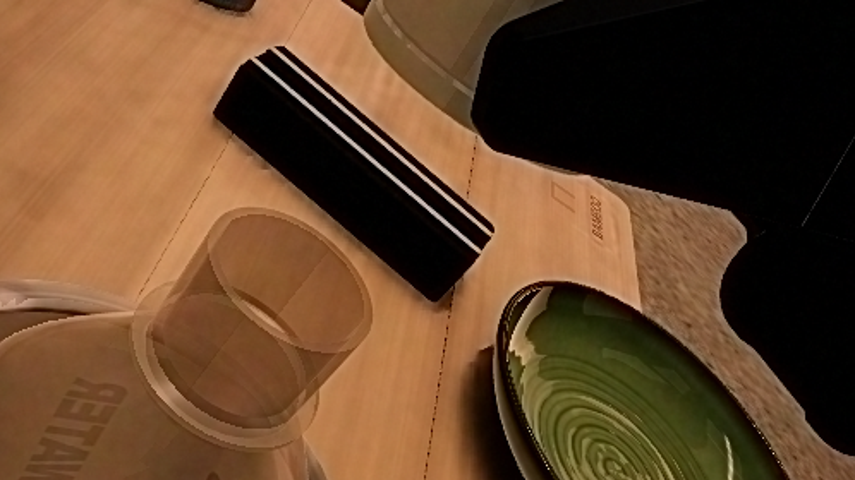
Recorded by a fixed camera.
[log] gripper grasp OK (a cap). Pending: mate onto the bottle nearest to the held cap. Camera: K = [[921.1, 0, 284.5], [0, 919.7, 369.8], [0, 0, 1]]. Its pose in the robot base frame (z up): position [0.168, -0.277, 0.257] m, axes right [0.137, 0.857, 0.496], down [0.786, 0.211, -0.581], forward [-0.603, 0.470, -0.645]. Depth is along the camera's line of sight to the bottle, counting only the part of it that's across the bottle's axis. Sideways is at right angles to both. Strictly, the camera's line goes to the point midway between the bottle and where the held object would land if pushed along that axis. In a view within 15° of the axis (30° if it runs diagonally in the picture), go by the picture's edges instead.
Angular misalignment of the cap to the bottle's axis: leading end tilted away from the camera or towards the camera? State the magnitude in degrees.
Towards, 5°
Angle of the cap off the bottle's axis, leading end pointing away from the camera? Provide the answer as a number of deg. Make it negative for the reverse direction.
-5
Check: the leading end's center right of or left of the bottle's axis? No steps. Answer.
Right
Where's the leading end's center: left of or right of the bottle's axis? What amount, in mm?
Right, 3.9 mm
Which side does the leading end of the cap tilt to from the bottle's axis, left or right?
Right
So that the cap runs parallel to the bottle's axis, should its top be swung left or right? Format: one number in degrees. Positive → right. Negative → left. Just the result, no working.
5
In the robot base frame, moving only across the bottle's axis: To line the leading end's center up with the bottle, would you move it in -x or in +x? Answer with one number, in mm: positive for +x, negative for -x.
3.9
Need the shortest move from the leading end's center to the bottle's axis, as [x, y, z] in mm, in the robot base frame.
[3.9, -7.5, 0.0]
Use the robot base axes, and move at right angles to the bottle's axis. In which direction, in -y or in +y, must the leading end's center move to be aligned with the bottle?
-y
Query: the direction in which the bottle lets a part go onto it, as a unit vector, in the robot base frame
[0.00, 0.00, -1.00]
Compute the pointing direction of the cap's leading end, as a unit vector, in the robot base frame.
[0.12, 0.03, -0.99]
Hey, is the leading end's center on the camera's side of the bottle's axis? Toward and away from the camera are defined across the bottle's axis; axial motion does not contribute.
No
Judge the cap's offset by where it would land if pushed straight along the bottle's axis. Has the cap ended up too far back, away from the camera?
Yes
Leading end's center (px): [483, 89]
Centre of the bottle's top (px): [293, 276]
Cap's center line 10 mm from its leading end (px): [536, 11]
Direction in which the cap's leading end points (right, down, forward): [-0.45, 0.68, 0.58]
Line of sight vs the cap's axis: 75°
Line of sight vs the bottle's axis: 55°
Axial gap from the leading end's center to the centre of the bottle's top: 31.8 mm
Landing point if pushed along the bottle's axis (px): [336, 269]
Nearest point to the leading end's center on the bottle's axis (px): [441, 86]
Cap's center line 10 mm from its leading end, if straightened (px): [542, 17]
